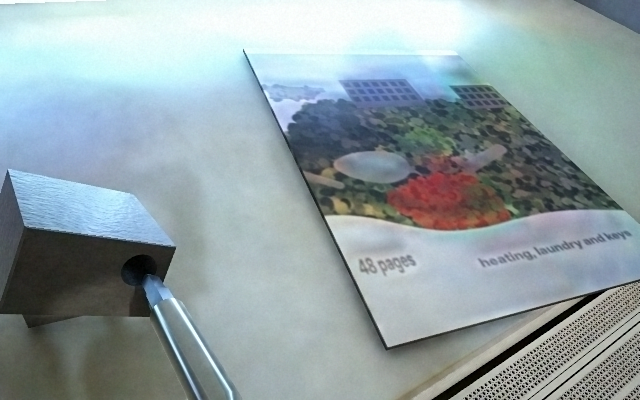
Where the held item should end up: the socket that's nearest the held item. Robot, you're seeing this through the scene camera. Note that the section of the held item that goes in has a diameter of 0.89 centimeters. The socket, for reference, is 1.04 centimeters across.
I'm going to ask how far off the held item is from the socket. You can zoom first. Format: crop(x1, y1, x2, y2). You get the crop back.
crop(90, 220, 210, 340)
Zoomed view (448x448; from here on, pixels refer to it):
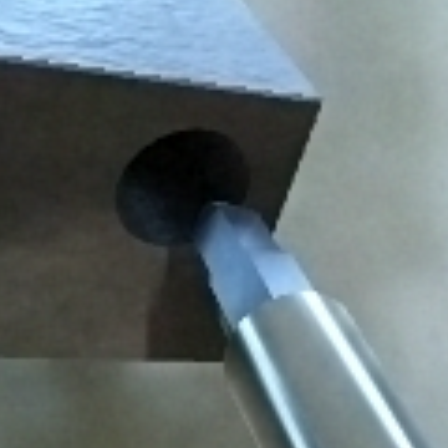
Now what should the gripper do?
Tilt the held item's rear end 5° away from the viewer, pivoting on its leading end. Move the held item 0.9 mm to the left and 1.7 mm toward the viewer. Then guide it straight in.
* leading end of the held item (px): (213, 211)
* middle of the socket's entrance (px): (184, 188)
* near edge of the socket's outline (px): (153, 140)
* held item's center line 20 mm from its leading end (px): (283, 338)
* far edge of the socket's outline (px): (213, 233)
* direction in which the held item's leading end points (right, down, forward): [-0.54, -0.31, 0.78]
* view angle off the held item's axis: 30°
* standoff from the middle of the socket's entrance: 2.4 mm
